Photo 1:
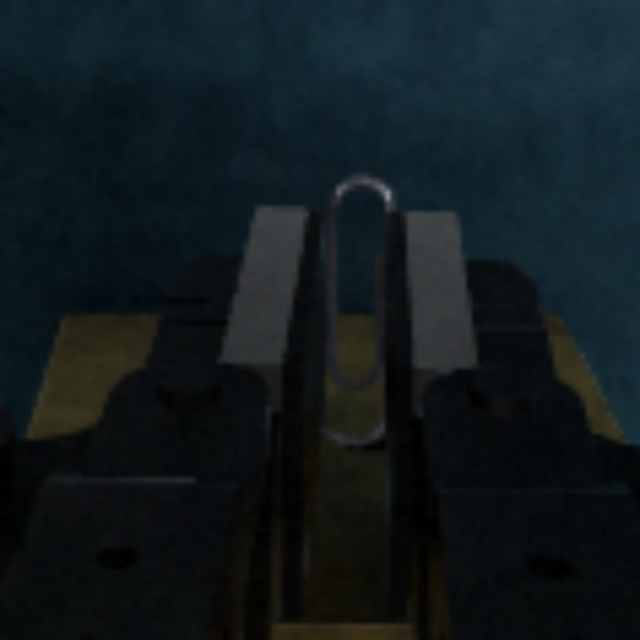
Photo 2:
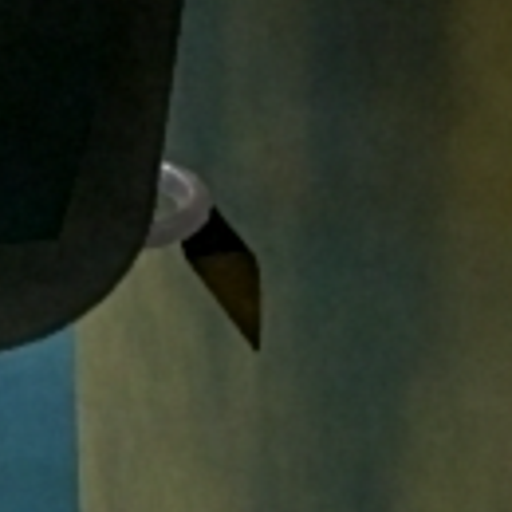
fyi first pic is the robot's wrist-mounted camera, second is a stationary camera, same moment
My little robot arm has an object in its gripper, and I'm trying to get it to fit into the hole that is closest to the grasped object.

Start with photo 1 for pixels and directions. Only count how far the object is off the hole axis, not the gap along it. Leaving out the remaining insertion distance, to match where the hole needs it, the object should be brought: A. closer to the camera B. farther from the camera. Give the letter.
B

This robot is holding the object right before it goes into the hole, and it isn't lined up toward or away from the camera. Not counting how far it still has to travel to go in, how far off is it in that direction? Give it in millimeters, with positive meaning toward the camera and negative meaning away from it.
+5 mm

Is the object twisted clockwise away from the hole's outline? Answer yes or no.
Yes

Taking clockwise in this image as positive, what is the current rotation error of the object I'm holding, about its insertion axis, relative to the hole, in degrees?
+3.8°

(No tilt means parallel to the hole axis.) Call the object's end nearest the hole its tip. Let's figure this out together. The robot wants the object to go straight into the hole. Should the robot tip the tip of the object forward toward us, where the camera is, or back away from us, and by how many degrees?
Forward toward us, 6.9 degrees.

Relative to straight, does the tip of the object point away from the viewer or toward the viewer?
away

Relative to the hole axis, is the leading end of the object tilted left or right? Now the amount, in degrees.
right, 0.7 degrees

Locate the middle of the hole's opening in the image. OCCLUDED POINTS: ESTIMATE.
(393,444)

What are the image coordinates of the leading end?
(353,446)

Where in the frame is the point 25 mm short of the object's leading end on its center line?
(356,213)

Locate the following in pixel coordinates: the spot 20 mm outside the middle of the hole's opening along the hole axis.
(399,255)

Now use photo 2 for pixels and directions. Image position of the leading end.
(206,194)

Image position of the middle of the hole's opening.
(218,257)

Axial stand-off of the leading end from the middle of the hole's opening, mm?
1 mm

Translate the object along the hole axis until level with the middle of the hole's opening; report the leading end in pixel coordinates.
(255,187)

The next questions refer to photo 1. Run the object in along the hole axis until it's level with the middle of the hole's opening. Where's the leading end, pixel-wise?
(353,460)

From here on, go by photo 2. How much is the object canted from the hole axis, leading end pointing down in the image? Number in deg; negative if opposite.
+5.8
